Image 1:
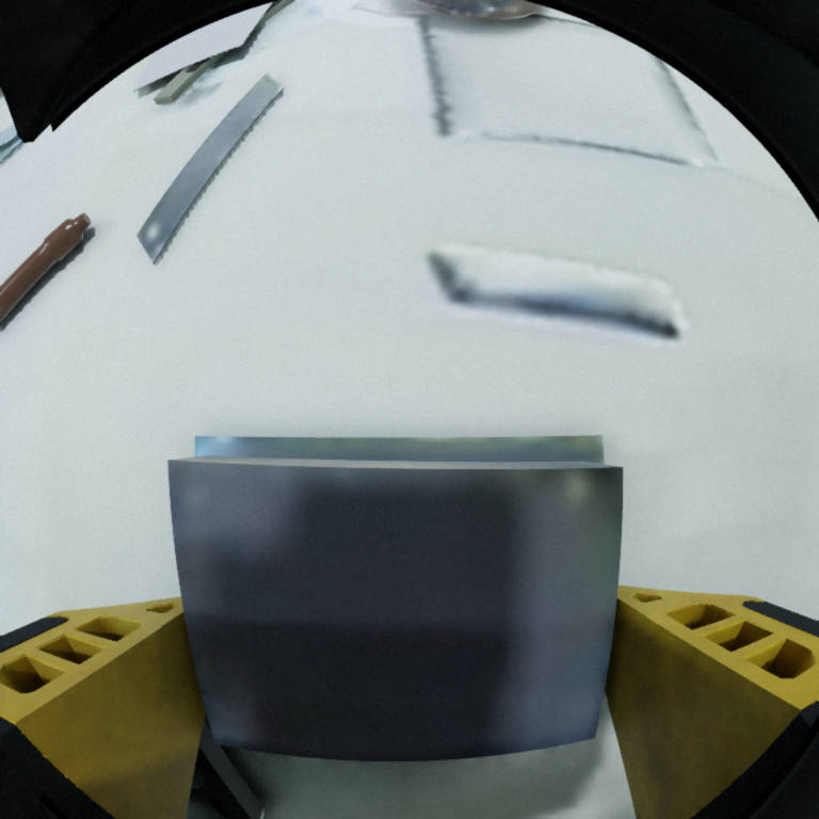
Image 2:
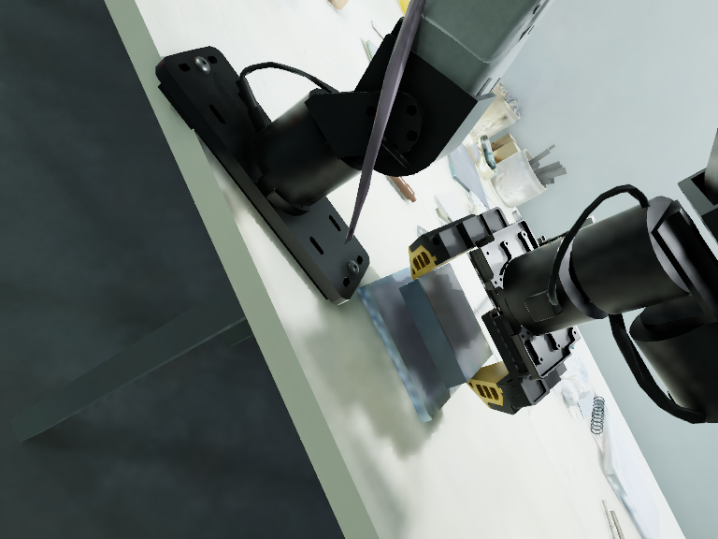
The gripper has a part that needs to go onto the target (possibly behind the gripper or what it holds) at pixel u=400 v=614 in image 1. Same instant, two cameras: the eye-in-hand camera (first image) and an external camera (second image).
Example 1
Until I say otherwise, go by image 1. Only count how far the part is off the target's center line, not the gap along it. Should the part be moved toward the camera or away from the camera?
away from the camera
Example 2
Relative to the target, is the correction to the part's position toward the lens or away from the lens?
Away from the lens
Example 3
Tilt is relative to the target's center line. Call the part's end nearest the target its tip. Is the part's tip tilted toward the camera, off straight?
Yes.
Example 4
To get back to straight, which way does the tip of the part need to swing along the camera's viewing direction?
Away from the camera
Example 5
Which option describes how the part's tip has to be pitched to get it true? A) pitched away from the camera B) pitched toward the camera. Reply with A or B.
A
